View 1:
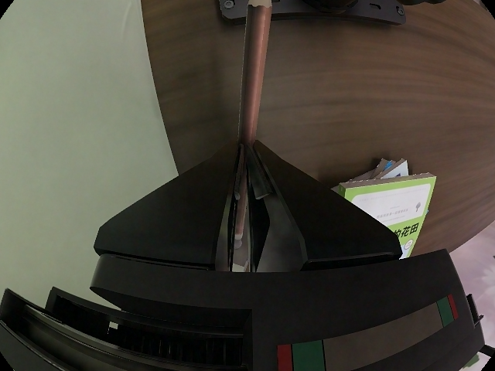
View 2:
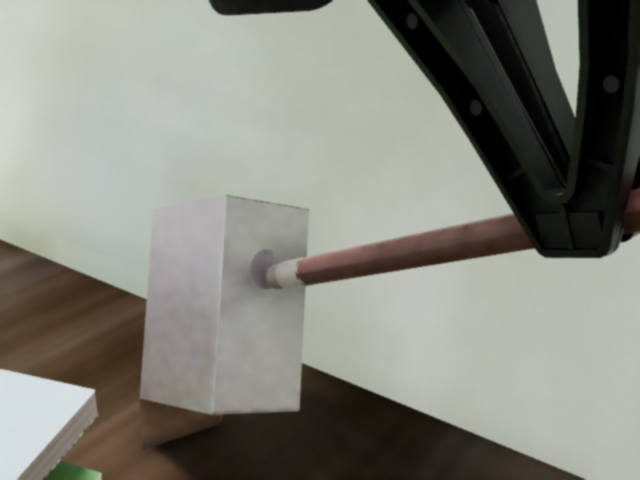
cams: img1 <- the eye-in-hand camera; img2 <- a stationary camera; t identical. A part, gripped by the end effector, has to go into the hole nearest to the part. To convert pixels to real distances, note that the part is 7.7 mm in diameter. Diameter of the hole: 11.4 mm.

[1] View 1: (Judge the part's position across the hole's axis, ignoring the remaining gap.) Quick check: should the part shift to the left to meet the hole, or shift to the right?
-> It should shift to the left.

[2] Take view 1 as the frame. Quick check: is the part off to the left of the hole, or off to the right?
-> It's off to the right.

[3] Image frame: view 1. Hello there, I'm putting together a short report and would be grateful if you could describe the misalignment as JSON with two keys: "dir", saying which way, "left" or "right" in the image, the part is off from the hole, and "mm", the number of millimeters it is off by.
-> {"dir": "right", "mm": 1.6}

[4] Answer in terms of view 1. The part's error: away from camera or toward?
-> Away from the camera.

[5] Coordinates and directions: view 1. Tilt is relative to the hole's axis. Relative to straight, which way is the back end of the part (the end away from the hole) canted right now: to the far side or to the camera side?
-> Camera side
